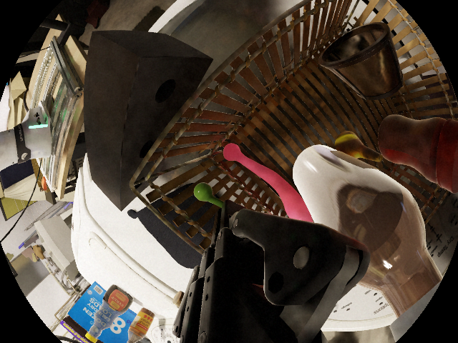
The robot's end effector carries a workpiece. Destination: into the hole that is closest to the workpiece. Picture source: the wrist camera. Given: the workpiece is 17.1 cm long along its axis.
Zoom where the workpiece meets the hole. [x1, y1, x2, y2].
[110, 120, 230, 240]
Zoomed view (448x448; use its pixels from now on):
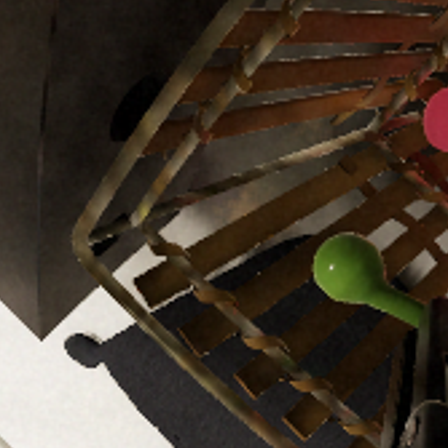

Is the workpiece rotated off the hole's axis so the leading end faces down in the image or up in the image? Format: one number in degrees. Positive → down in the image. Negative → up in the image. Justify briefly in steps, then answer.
Leading end at (321,245)
20 mm back along its center line: (392,304)
If it were straight, that would be at (394,302)
The difference has a component of 2.4 px down in the image
At about 4.56 px/mm, that's 2.4 / 4.56 = 0.5 mm
Its tail end leans asin(0.5 / 20) = 1° that way, so its leading end points up in the image
=> -1

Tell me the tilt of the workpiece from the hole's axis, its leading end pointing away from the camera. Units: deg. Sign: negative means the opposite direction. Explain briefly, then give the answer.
If it were straight, the workpiece would be seen about 88° from end-on
It's seen about 91° from end-on
Its tail end leans 91 - 88 = 3° away from the camera, so its leading end points towards the camera
=> -3
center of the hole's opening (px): (138,107)
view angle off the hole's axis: 67°
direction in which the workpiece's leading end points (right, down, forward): [-0.75, -0.65, -0.11]

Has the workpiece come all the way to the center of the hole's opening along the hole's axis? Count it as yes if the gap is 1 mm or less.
no
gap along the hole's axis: 54.5 mm
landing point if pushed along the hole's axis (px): (140,92)
